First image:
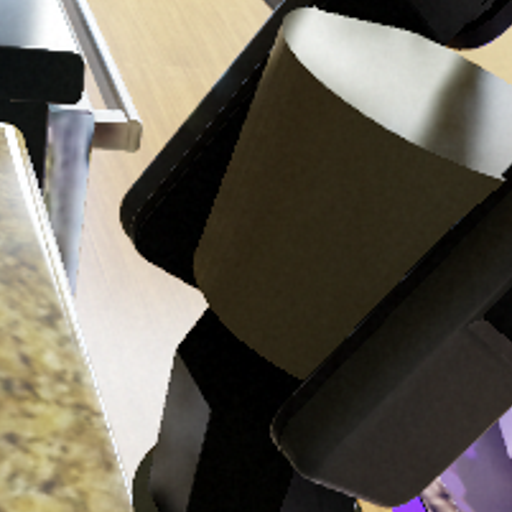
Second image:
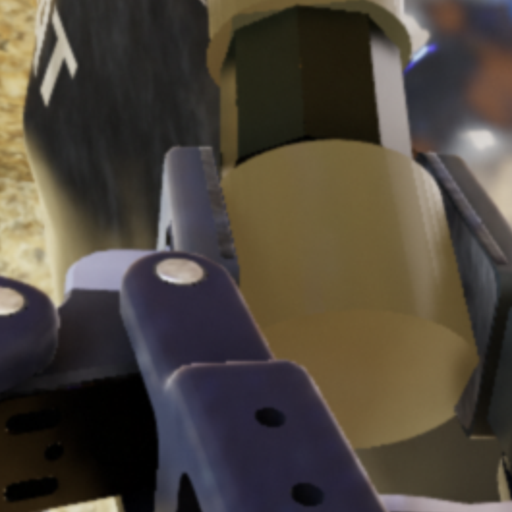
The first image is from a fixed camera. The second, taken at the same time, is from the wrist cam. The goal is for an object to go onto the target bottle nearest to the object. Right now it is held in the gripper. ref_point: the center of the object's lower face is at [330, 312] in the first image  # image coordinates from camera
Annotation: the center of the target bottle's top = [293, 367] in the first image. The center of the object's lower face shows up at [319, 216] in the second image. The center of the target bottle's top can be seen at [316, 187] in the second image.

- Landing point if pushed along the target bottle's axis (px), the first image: [315, 358]
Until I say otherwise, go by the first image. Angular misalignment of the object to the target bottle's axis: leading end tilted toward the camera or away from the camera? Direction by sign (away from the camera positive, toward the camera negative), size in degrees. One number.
-5
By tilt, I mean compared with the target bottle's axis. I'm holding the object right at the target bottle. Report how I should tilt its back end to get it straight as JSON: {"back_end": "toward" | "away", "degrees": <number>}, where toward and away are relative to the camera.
{"back_end": "toward", "degrees": 5}
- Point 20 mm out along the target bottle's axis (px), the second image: [325, 320]
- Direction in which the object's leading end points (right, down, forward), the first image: [-0.37, 0.69, 0.63]
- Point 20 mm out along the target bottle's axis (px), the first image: [342, 210]
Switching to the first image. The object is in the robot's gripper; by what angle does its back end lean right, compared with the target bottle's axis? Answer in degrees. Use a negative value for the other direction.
7
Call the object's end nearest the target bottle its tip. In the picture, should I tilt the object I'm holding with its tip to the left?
No
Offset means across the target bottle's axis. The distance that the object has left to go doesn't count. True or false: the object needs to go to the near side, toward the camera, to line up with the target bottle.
True
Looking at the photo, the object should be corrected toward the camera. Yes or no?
Yes
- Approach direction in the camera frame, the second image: [0.05, -0.82, 0.58]
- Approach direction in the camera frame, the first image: [-0.23, 0.67, 0.70]
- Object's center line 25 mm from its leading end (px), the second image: [342, 382]
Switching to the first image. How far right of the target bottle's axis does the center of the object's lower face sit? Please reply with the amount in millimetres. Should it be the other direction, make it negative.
2.0
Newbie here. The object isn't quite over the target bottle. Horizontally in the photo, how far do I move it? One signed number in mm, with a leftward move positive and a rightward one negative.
+2.0 mm
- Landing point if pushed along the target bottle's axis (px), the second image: [316, 174]
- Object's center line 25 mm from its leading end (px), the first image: [437, 98]
